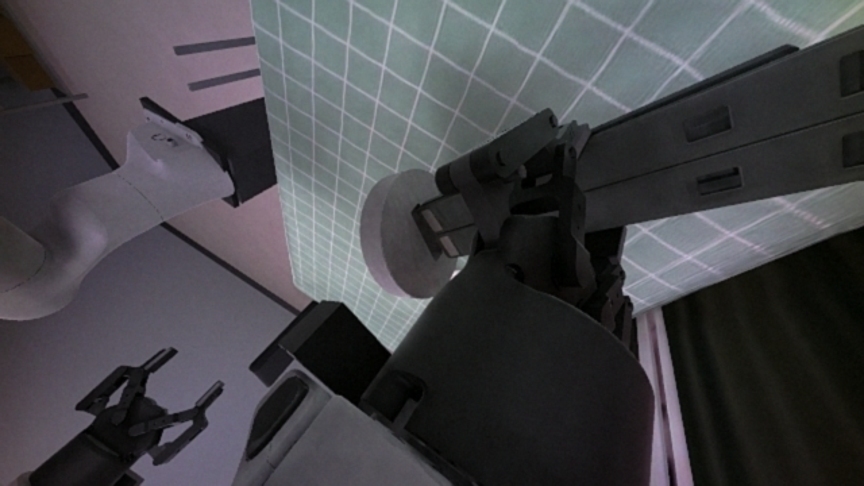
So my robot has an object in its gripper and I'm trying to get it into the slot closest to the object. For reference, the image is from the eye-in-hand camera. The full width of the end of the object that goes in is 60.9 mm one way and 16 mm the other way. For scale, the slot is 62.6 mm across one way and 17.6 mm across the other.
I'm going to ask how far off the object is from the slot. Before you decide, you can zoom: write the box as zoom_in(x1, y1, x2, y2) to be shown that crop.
zoom_in(350, 0, 780, 430)
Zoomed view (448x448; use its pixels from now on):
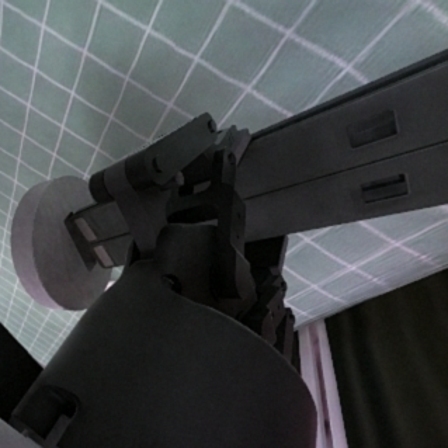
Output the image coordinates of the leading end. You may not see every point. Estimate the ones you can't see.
[89, 240]
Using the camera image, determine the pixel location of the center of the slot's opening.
[81, 243]
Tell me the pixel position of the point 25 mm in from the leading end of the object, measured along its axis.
[109, 234]
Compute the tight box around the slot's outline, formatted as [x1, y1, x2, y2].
[62, 210, 96, 273]
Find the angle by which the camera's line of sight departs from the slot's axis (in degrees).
53
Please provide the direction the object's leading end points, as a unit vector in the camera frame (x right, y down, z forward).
[-0.69, 0.18, 0.70]
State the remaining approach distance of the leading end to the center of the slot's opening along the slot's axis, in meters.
0.0105 m
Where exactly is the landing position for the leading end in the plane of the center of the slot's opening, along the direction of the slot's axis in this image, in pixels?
[80, 241]
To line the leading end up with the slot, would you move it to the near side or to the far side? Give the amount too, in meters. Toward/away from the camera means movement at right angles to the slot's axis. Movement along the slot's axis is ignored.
Unclear from this view: probably between 0.0040 m to the near side and 0.0060 m to the far side. A closer look or another angle would help.
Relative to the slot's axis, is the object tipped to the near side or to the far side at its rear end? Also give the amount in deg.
9 degrees to the near side
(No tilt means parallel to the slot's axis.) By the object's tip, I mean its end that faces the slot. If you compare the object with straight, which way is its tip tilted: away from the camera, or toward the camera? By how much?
Away from the camera, 9 degrees
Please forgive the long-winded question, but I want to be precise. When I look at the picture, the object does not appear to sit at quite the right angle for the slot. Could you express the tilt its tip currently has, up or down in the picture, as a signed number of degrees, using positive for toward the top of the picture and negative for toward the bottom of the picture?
-9°
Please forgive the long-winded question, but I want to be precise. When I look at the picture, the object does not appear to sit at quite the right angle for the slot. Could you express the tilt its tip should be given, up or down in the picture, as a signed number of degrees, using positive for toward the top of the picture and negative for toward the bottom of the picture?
+9°
